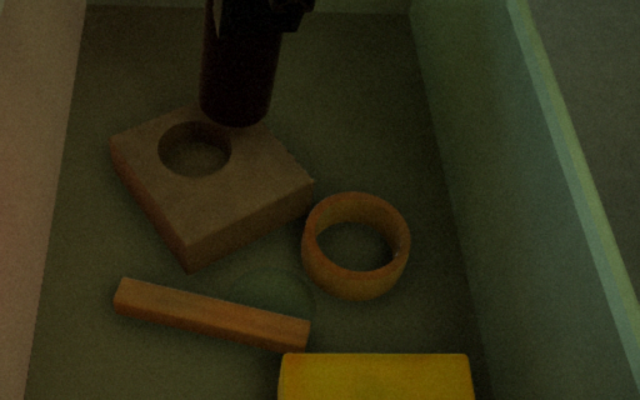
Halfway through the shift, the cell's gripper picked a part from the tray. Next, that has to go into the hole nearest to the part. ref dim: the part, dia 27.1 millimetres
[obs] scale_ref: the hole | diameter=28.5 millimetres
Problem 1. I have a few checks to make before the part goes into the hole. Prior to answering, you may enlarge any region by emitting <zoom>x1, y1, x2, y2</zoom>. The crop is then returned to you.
<zoom>80, 0, 330, 250</zoom>
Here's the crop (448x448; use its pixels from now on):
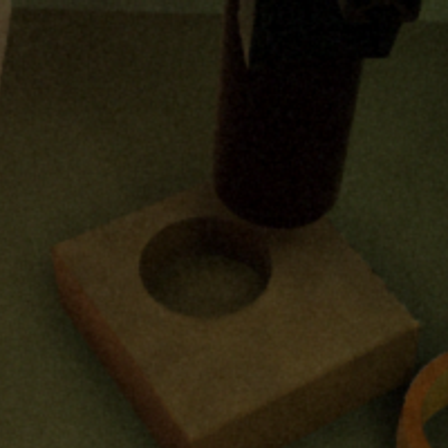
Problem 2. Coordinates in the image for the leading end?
(276, 181)
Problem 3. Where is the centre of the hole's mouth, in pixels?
(206, 265)
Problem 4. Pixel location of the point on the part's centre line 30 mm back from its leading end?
(289, 74)
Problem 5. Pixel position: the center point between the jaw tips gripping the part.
(284, 4)
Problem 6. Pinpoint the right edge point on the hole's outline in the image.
(272, 265)
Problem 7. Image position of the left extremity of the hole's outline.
(138, 265)
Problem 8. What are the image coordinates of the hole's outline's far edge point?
(206, 216)
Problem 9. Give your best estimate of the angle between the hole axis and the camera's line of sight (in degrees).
40 degrees
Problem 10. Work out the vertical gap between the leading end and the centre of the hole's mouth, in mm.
18.7 mm
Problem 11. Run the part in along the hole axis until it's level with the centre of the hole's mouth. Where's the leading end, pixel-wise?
(274, 239)
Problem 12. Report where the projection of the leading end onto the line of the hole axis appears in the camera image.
(203, 207)
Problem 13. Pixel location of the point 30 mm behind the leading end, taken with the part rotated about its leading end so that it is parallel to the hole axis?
(278, 73)
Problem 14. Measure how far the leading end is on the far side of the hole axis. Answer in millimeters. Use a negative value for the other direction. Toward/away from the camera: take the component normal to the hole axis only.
7.5
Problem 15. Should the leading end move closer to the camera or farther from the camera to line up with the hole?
Closer
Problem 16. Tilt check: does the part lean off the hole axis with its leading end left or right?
Left
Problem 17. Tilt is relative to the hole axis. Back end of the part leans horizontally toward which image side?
Right
